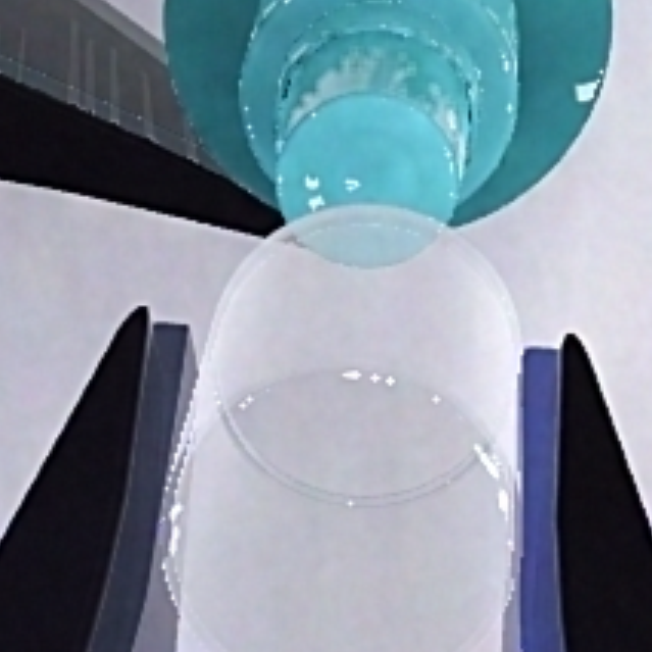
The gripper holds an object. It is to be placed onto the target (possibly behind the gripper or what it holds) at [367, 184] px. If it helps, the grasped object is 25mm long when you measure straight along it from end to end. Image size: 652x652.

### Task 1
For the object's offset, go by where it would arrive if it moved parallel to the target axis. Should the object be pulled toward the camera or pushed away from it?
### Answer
pulled
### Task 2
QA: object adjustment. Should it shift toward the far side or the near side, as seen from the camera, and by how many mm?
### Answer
Near side, 2 mm
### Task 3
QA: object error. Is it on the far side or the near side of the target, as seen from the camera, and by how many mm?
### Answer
Far side, 2 mm
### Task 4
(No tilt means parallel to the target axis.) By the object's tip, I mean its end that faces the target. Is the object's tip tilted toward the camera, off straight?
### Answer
No.
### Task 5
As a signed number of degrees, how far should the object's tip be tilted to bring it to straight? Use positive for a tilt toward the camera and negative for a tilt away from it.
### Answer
+3°
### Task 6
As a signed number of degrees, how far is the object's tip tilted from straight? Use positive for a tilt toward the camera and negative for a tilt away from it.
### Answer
-3°
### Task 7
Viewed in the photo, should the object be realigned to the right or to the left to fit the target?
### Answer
Left
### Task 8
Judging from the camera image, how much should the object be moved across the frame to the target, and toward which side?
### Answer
2 mm toward the left
